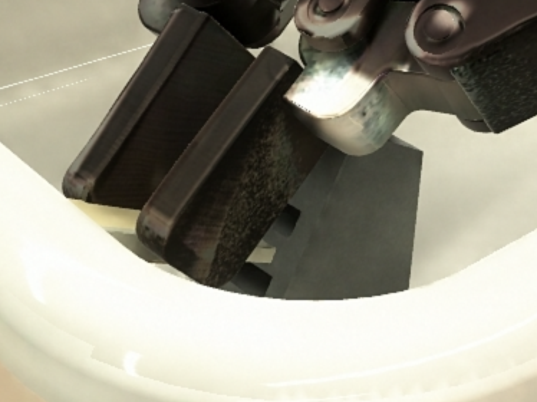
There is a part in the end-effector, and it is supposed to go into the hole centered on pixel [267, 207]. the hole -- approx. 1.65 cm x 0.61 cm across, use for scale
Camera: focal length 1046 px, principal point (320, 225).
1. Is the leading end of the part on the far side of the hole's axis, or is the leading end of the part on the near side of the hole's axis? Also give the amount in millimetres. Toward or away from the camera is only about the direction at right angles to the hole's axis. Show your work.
Leading end at (250, 242), hole at (267, 207)
Gap along the axis ≈ 7.8 mm
Pushed straight in, it lands at (278, 246)
Its miss has a component of 15.9 px to the near side
Scale that way ≈ 3.8 px/mm
Offset = 15.9 / 3.8 = 4.2 mm
Answer: 4.2 mm to the near side

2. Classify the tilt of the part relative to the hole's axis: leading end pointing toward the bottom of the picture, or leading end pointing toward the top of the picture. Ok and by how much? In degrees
1° up

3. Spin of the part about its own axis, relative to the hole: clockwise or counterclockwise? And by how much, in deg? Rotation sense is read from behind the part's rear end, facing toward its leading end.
3° counterclockwise

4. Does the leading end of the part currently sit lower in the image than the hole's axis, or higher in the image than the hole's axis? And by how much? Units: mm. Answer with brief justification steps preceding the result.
Leading end at (250, 242), hole at (267, 207)
Gap along the axis ≈ 7.8 mm
Pushed straight in, it lands at (278, 246)
Its miss has a component of 37.0 px toward the bottom of the picture
Scale that way ≈ 5.13 px/mm
Offset = 37.0 / 5.13 = 7.2 mm
Answer: 7.2 mm lower

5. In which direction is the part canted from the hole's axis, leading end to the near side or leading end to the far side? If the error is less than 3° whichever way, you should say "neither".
Far side

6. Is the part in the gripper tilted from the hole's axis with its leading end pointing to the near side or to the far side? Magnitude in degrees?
8° to the far side

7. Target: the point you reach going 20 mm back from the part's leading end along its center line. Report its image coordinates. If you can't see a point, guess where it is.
(183, 236)

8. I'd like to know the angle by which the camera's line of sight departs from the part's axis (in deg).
35

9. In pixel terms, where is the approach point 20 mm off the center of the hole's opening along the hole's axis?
(194, 194)

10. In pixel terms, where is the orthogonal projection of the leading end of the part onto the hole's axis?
(240, 202)
